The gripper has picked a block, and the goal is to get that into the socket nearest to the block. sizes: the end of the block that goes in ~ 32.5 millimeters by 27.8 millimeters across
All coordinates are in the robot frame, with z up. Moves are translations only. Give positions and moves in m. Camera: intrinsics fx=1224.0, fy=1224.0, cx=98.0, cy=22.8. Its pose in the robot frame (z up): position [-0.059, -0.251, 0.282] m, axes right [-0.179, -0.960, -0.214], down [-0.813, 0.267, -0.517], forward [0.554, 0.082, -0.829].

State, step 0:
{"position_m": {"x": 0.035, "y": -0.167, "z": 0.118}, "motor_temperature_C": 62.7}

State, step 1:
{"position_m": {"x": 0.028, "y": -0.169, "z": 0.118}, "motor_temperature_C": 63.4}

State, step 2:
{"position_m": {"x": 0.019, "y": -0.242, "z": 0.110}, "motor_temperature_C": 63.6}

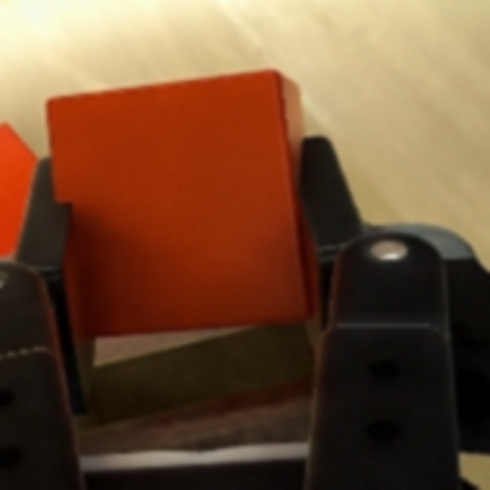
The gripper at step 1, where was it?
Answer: {"x": 0.028, "y": -0.169, "z": 0.118}
